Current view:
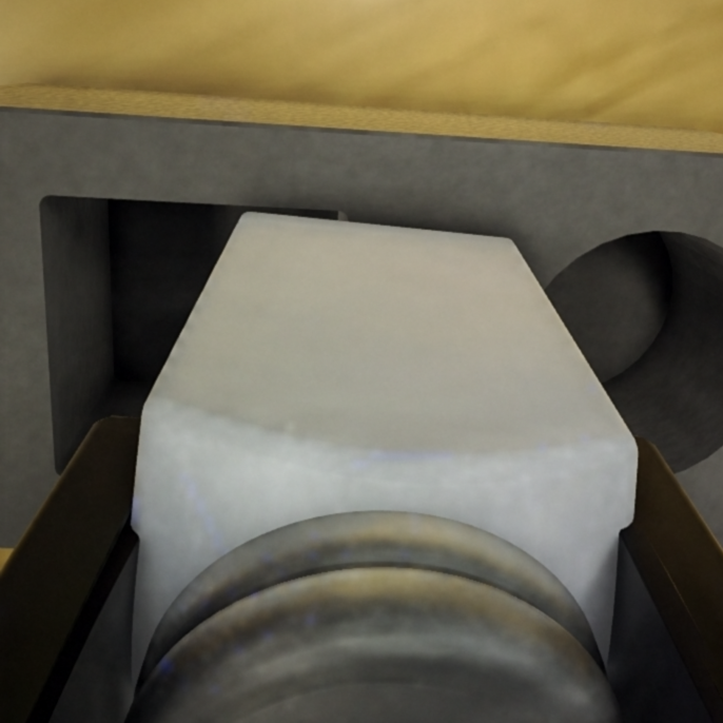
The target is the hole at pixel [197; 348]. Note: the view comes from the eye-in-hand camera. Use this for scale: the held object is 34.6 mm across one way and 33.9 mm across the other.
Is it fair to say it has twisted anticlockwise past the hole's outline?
No

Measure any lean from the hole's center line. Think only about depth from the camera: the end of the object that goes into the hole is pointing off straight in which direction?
Toward the camera

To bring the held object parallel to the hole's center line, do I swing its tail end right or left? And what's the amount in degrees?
Right, 2°

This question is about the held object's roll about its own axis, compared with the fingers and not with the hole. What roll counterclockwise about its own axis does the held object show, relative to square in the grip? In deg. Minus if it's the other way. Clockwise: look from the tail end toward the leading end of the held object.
-2
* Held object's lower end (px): [365, 351]
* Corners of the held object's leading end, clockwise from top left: [241, 209], [515, 236], [473, 473], [229, 455]
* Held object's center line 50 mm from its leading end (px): [371, 624]
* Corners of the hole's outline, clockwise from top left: [38, 194], [348, 211], [334, 481], [55, 477]
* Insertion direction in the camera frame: [-0.11, -0.30, 0.95]
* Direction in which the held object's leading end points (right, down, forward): [-0.05, -0.37, 0.93]
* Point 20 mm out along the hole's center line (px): [172, 411]
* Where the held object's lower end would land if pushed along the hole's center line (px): [364, 344]
